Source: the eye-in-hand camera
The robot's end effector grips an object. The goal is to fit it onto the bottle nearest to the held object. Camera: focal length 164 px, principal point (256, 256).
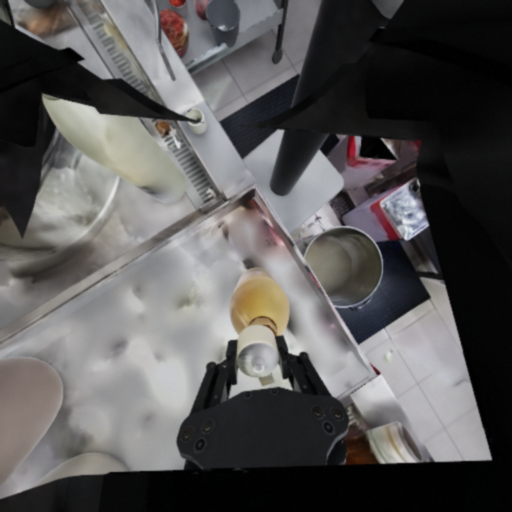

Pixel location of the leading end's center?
(256, 340)
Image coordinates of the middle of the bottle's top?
(262, 337)
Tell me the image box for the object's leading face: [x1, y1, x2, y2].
[237, 323, 275, 356]
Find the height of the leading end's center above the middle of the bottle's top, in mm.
4.5
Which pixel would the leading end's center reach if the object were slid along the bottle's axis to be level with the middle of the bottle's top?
(256, 338)
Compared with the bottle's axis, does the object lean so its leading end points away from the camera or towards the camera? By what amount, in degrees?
11° towards
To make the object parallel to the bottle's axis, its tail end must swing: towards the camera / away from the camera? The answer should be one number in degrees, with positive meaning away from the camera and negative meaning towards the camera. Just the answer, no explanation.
-11
